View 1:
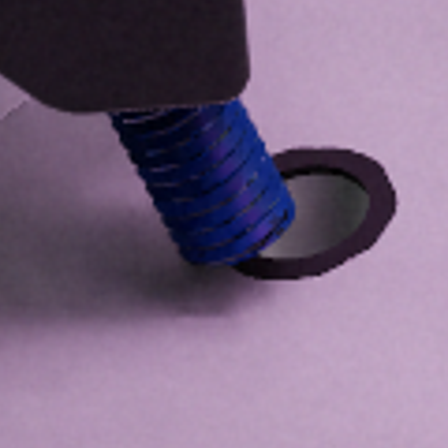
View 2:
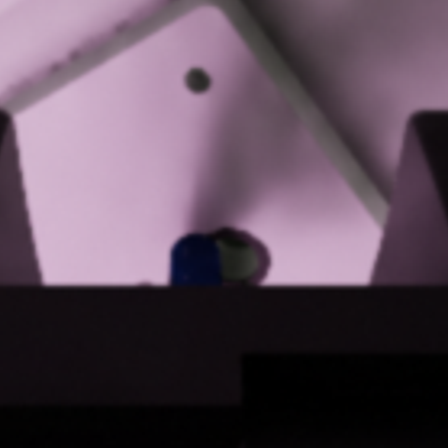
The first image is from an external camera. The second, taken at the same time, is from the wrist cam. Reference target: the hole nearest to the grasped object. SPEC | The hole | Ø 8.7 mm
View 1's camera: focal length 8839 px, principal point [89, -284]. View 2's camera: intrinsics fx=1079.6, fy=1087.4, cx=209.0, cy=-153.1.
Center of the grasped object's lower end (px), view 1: [238, 231]
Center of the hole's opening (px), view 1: [301, 212]
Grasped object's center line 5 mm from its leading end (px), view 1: [206, 169]
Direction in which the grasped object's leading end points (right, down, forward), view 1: [0.41, 0.80, 0.44]
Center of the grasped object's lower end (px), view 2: [195, 255]
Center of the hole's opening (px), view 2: [231, 260]
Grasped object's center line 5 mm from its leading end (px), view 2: [195, 272]
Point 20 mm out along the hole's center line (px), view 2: [215, 353]
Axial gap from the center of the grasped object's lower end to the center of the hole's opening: 4 mm
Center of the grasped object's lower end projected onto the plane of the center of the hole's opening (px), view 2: [198, 239]
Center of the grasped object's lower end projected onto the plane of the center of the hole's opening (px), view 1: [253, 278]
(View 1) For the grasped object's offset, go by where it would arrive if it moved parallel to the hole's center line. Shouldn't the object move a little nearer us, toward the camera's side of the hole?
No
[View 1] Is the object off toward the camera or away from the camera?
toward the camera
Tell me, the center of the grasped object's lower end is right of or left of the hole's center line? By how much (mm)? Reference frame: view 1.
Left, 4 mm
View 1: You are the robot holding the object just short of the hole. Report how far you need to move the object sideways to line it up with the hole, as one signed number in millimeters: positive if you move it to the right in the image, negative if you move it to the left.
+4 mm
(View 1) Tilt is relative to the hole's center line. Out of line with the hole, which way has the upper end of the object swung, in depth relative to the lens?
Away from the lens
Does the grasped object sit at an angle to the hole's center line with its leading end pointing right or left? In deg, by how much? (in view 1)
Right, 10 deg
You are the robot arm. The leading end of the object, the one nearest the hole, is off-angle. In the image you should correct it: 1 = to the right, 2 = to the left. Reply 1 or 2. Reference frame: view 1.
2
